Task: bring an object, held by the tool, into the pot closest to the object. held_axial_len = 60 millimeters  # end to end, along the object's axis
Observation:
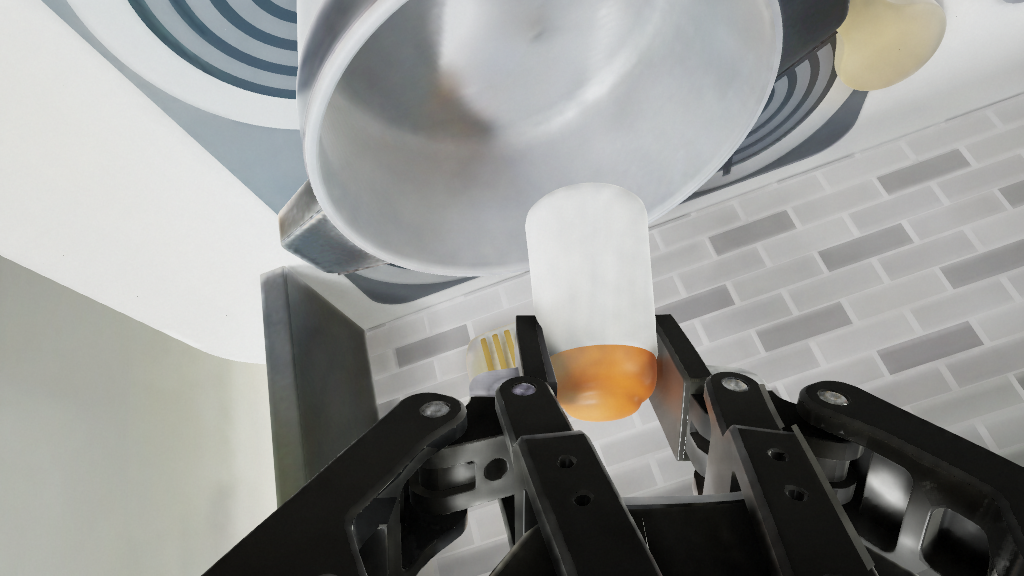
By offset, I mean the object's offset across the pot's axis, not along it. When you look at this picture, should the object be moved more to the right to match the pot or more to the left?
left
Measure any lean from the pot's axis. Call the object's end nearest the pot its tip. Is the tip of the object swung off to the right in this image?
Yes.
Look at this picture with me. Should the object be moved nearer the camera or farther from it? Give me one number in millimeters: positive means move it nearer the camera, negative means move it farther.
+22.9 mm
